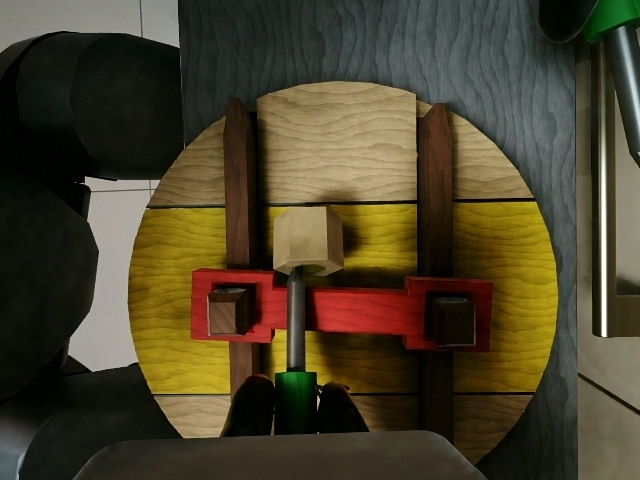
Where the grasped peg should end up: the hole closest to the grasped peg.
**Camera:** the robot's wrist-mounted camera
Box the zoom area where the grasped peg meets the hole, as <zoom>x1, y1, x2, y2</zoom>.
<zoom>240, 240, 360, 360</zoom>
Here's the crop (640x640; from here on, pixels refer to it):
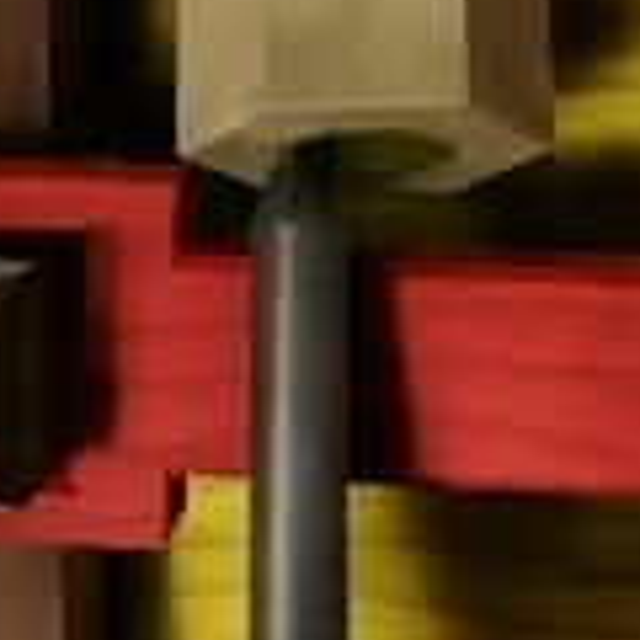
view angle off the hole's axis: 75°
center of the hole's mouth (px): (366, 153)
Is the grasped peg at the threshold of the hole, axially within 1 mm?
yes
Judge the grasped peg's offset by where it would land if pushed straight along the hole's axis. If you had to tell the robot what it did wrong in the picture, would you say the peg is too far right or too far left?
I'd say it's too far left.
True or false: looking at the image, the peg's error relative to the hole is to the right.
False
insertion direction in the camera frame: [-0.03, -0.95, 0.32]
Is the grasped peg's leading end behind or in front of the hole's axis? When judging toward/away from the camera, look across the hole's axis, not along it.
behind
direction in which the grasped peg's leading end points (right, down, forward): [-0.02, -0.94, 0.34]
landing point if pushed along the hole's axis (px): (297, 163)
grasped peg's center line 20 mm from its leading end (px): (298, 438)
